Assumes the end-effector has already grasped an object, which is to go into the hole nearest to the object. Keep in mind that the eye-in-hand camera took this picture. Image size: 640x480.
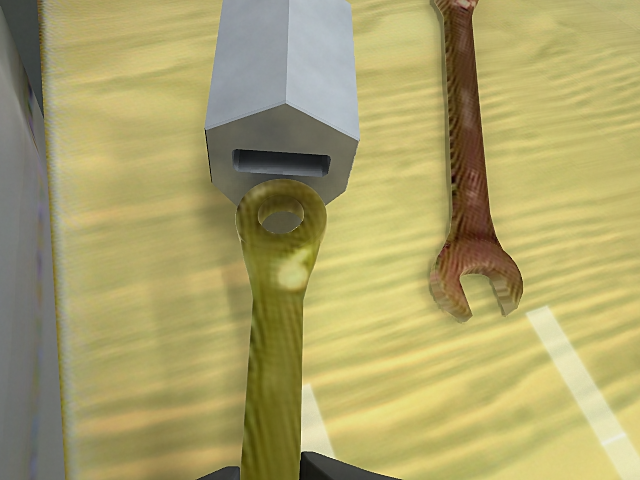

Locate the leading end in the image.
(283, 185)

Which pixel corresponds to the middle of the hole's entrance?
(281, 163)

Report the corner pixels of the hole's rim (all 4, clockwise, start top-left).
(231, 148), (331, 155), (327, 177), (232, 171)

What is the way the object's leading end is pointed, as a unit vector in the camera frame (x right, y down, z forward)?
[-0.01, -0.86, 0.52]

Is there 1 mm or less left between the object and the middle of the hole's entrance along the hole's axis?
yes

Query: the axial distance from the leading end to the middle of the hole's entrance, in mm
0 mm

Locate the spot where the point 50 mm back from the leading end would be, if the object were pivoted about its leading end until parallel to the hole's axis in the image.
(276, 374)

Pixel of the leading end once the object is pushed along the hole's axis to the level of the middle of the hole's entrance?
(283, 183)

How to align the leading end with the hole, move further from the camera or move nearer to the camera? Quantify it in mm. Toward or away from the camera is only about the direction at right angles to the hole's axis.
nearer, 8 mm

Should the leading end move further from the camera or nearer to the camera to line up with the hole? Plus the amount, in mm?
nearer, 8 mm

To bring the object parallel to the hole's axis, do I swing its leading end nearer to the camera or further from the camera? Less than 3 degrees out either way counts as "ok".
ok

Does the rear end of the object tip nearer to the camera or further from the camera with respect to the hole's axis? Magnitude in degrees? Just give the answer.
nearer, 1 degree

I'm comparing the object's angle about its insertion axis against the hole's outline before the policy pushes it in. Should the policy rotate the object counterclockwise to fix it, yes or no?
No.

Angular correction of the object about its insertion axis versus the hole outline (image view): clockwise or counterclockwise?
clockwise
